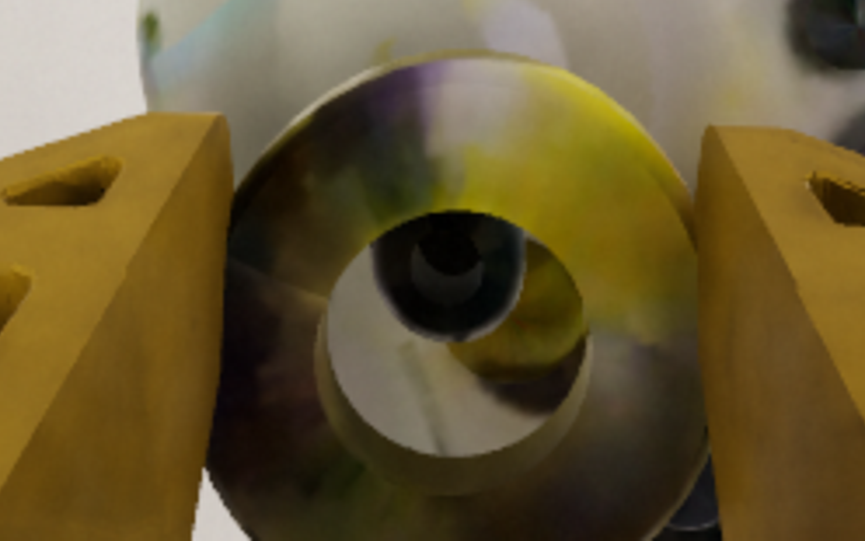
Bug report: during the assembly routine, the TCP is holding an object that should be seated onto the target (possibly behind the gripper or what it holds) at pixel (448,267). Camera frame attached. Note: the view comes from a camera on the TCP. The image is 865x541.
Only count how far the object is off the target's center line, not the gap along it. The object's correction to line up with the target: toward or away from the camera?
Toward

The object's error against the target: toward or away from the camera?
Away
